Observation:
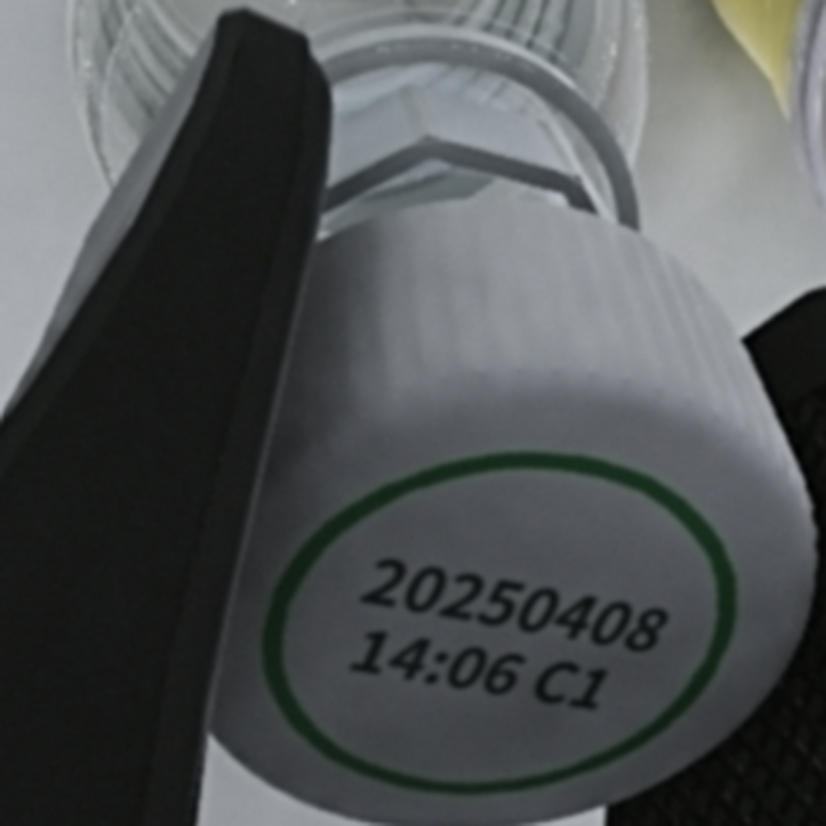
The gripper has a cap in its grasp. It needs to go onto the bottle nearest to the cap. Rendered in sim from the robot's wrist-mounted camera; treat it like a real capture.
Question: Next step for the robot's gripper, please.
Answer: Swing the cap's tail end 4 degrees right and 8 degrees to the near side, pivoting on its leading end. Then guide it straight on.
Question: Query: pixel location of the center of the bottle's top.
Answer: (446, 334)
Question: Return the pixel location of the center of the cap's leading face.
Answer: (467, 441)
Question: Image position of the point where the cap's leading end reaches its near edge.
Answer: (393, 204)
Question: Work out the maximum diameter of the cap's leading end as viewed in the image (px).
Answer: 576 px
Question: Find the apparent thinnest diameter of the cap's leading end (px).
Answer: 447 px
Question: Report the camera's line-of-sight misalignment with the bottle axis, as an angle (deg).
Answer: 27 degrees
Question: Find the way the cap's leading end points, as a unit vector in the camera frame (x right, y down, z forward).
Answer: [-0.12, -0.54, 0.84]
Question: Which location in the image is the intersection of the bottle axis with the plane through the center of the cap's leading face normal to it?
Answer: (479, 442)
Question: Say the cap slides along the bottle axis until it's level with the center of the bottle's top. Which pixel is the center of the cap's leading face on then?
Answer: (436, 334)
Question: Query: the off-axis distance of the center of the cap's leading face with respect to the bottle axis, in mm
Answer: 1 mm
